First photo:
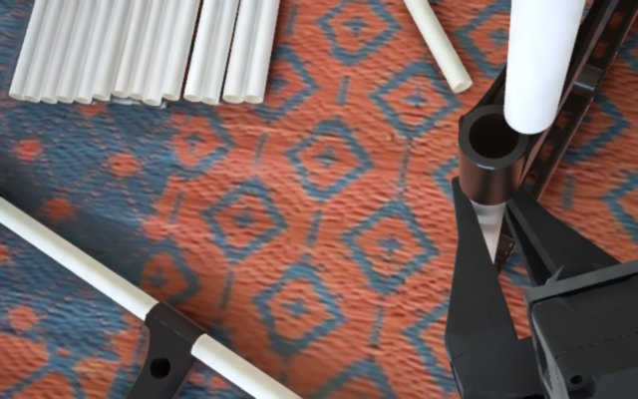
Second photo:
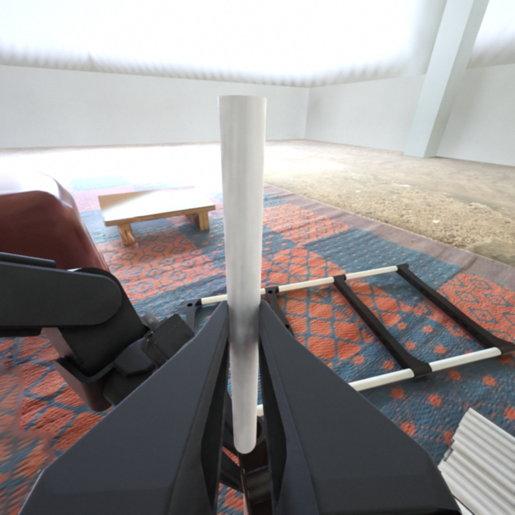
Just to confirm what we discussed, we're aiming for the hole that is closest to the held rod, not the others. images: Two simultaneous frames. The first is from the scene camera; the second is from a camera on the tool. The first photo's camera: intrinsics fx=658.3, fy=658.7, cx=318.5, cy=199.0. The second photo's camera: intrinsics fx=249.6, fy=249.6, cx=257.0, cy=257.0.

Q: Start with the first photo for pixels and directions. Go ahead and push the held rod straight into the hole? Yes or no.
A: No. Shift the held rod 8.3 mm left and 5.9 mm closer to the camera. Then guide it straight in.

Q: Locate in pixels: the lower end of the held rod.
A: x=529, y=110

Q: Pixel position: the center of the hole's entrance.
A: x=493, y=136

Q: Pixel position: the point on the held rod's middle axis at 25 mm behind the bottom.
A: x=536, y=68

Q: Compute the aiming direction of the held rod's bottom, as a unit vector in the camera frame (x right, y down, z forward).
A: [0.23, 0.27, 0.93]

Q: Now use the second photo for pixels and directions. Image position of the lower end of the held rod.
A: x=245, y=440

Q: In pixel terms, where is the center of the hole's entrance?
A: x=251, y=429

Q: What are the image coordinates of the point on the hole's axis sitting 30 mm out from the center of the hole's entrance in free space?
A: x=251, y=402

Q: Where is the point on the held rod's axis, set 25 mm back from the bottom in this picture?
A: x=244, y=416

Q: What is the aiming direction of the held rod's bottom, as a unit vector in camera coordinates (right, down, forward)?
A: [-0.02, 0.88, 0.47]

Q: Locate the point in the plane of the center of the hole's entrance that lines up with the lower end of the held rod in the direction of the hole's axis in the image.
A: x=245, y=445

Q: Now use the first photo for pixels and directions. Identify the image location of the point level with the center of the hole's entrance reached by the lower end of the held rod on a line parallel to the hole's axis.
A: x=527, y=120

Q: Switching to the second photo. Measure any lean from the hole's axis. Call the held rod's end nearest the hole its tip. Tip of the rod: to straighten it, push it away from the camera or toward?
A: Away

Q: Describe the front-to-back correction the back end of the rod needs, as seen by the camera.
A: Leaning toward the camera
